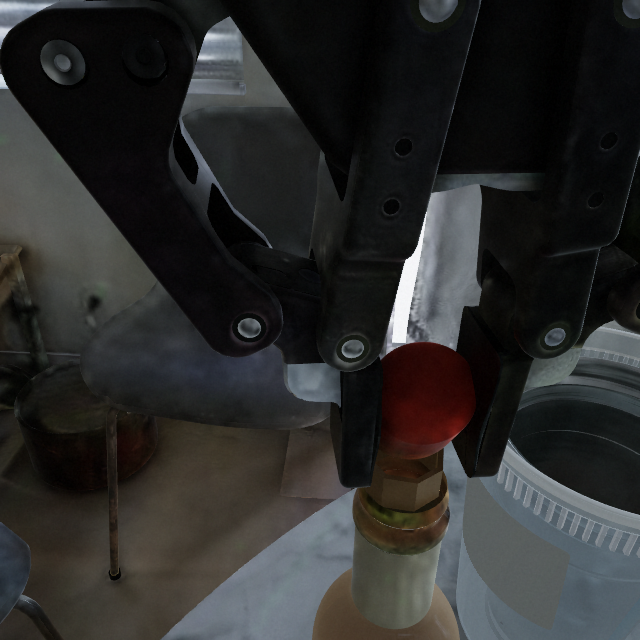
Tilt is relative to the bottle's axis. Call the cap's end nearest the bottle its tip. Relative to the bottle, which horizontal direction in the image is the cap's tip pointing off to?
Left
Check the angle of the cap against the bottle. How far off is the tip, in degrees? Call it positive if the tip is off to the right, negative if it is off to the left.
-8°
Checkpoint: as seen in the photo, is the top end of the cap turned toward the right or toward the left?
right
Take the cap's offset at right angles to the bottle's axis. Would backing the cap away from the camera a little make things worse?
Yes
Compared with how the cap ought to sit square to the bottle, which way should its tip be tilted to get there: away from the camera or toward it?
Toward it
